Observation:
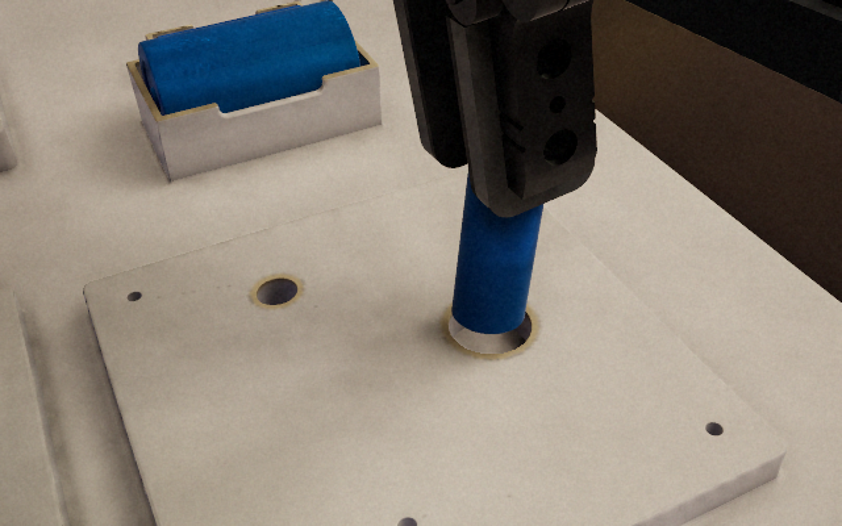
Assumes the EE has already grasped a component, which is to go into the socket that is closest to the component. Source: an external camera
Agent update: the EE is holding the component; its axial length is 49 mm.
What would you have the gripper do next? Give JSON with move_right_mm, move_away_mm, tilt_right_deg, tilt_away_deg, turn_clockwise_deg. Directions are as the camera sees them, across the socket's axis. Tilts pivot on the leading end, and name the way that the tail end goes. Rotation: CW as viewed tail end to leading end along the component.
{"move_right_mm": 0.5, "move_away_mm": 2.3, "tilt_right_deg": -5, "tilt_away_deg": -8, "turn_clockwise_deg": 0}
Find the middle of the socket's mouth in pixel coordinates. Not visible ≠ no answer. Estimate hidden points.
[490, 323]
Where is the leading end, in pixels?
[487, 314]
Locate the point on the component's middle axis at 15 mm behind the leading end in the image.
[496, 254]
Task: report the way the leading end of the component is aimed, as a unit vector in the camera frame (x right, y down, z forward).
[-0.08, 0.85, 0.53]
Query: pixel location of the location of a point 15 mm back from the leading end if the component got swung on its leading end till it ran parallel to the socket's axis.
[489, 259]
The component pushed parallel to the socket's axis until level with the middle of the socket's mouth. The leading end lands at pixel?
[487, 331]
